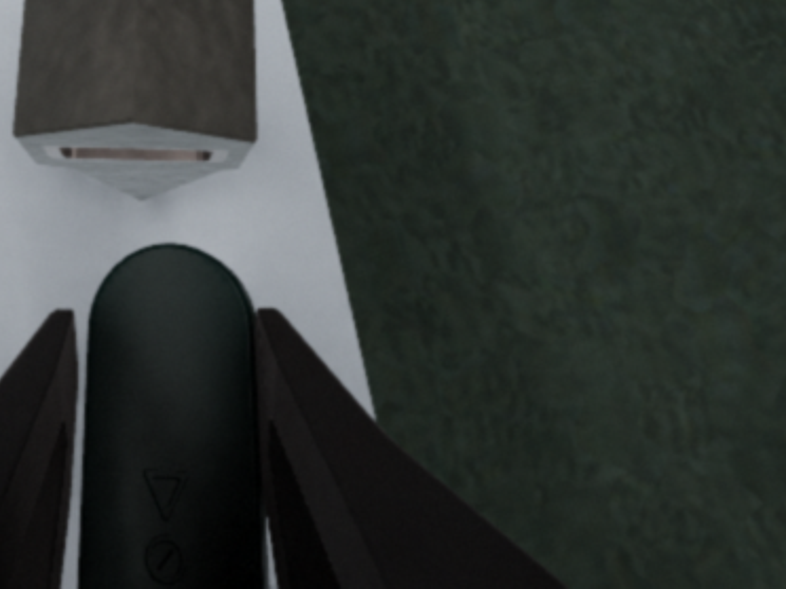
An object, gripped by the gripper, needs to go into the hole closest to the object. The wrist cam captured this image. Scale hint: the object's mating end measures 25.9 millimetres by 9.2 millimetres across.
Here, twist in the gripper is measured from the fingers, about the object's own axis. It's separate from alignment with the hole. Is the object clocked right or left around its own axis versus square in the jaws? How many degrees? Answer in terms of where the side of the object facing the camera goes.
15 degrees left
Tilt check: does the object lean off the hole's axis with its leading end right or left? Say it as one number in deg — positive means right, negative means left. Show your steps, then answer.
Leading end at (173, 245)
30 mm back along its center line: (172, 451)
If it were straight, that would be at (170, 450)
The difference has a component of 2.5 px right
At about 6.71 px/mm, that's 2.5 / 6.71 = 0.4 mm
Its tail end leans asin(0.4 / 30) = 1° that way, so its leading end points left
=> -1
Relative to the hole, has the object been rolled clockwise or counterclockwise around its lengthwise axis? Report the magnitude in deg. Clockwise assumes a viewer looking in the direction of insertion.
15 degrees counterclockwise
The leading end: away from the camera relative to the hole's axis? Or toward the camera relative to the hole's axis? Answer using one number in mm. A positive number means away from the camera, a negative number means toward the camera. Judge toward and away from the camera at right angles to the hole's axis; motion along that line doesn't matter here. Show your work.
Leading end at (173, 245), hole at (136, 154)
Gap along the axis ≈ 16.1 mm
Pushed straight in, it lands at (174, 149)
Its miss has a component of 6.4 px toward the camera
Scale that way ≈ 1.2 px/mm
Offset = 6.4 / 1.2 = 5.3 mm
=> -5.3
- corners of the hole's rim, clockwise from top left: (57, 146), (213, 150), (209, 161), (64, 158)
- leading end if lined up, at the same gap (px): (133, 247)
